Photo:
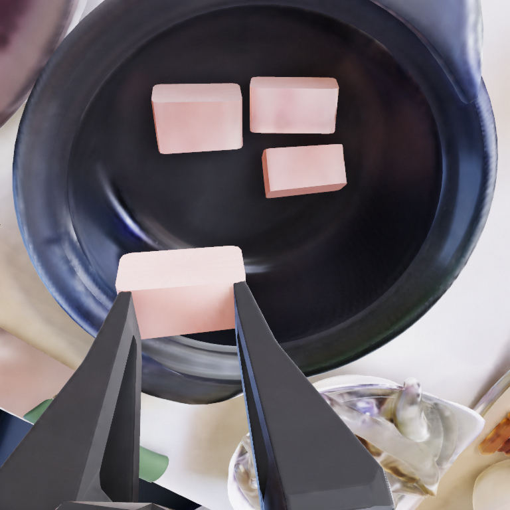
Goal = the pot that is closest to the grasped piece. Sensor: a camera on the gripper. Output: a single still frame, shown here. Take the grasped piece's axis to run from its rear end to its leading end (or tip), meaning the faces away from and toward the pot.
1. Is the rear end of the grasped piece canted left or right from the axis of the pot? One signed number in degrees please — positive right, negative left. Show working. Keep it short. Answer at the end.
Leading end at (184, 273)
10 mm back along its center line: (184, 292)
If it were straight, that would be at (184, 292)
The difference has a component of 0.4 px right
At about 3.11 px/mm, that's 0.4 / 3.11 = 0.1 mm
Its rear end leans asin(0.1 / 10) = 1° that way, so its leading end points left
Answer: 1

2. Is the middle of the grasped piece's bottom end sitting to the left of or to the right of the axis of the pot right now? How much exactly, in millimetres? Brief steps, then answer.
Leading end at (184, 273), pot at (259, 225)
Gap along the axis ≈ 27.3 mm
Pushed straight in, it lands at (185, 230)
Its miss has a component of 73.9 px left
Scale that way ≈ 2.57 px/mm
Offset = 73.9 / 2.57 = 28.8 mm
Answer: Left, 28.8 mm

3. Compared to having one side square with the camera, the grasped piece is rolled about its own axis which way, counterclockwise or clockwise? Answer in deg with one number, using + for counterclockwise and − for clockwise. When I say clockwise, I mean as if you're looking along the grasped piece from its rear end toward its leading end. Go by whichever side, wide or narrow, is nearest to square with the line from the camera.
6

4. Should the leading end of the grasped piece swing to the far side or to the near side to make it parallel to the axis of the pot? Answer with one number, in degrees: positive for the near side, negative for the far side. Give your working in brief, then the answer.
Leading end at (184, 273)
10 mm back along its center line: (184, 292)
If it were straight, that would be at (184, 292)
The difference has a component of 0.2 px to the far side
At about 2.38 px/mm, that's 0.2 / 2.38 = 0.1 mm
Its rear end leans asin(0.1 / 10) = 1° that way, so its leading end points to the near side
Answer: -1
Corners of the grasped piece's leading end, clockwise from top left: (122, 253), (238, 243), (240, 291), (133, 301)
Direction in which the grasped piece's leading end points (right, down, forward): [-0.12, -0.59, 0.80]
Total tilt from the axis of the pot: 1°
